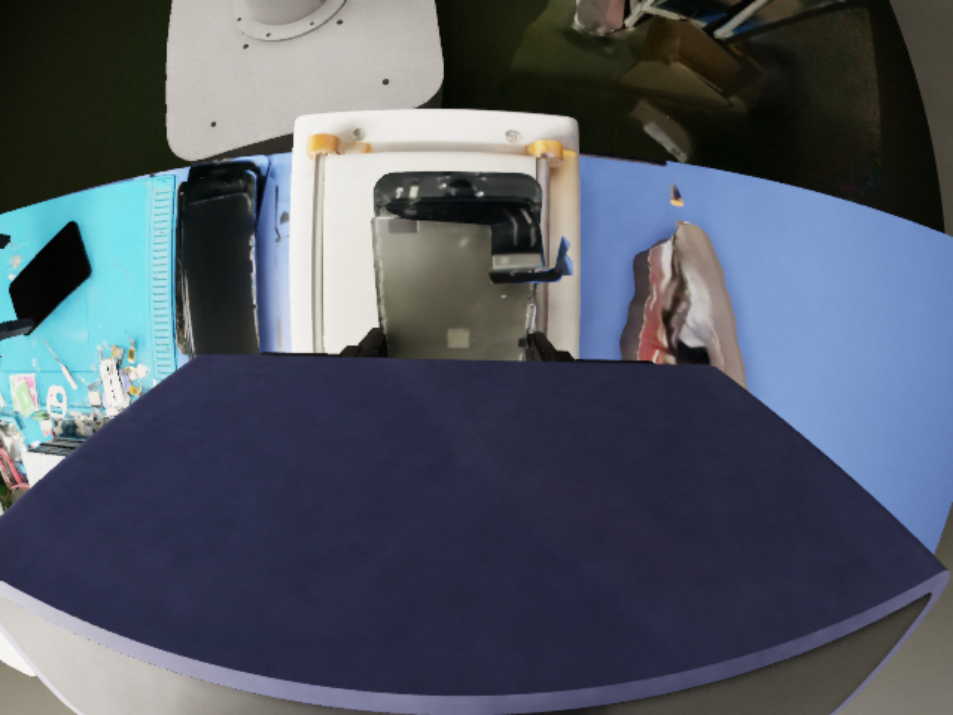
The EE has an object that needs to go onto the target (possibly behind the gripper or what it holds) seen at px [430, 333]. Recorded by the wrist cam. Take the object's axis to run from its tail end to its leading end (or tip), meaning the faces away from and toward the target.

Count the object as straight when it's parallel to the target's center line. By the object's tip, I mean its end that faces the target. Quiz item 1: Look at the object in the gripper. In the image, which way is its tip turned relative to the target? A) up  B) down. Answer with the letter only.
A
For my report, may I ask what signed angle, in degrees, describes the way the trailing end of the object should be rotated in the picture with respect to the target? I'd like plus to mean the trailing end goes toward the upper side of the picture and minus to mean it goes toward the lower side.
+24°
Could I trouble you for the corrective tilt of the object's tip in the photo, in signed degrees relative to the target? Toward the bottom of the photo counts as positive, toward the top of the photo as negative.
+24°
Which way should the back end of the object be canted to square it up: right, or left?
It should be canted right.
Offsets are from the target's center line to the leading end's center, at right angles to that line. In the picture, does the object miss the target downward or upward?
It misses upward in the picture.
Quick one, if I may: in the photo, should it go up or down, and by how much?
Down, 5.4 mm
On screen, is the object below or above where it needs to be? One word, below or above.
above
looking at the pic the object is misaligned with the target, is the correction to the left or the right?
to the left
